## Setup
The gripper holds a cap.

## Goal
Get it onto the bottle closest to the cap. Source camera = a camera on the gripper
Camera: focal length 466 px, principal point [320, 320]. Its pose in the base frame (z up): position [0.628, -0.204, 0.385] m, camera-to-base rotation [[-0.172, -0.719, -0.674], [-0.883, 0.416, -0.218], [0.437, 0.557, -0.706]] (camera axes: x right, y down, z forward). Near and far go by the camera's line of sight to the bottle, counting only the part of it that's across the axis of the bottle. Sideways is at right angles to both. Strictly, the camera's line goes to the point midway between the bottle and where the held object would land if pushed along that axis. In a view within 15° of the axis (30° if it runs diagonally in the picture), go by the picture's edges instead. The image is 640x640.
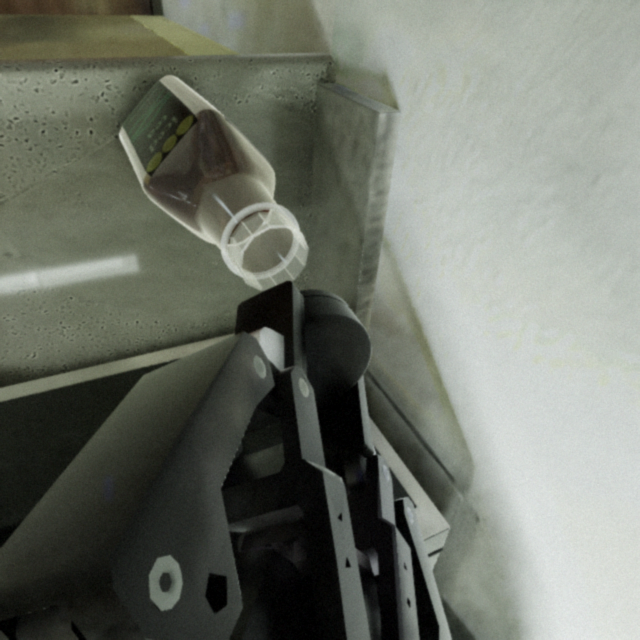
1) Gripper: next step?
Swing the cap's back end 3.6 degrees right and 6.1 degrees farther from the camera, pivoting on its leading end. Move the cap 9.5 mm right and 5.7 mm farther from the camera. Then slide it straight on.
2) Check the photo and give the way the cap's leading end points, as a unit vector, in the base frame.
[-0.08, -0.09, -0.99]
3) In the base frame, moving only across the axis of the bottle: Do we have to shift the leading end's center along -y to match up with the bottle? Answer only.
Yes
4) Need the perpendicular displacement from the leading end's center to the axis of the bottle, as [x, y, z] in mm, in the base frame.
[-2.8, -10.8, 0.0]
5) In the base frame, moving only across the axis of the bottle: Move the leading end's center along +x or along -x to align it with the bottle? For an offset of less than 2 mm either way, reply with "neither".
-x
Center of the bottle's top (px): [274, 259]
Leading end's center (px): [302, 335]
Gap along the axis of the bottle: 54.5 mm
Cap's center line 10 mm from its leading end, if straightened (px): [314, 352]
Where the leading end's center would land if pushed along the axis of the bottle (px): [251, 263]
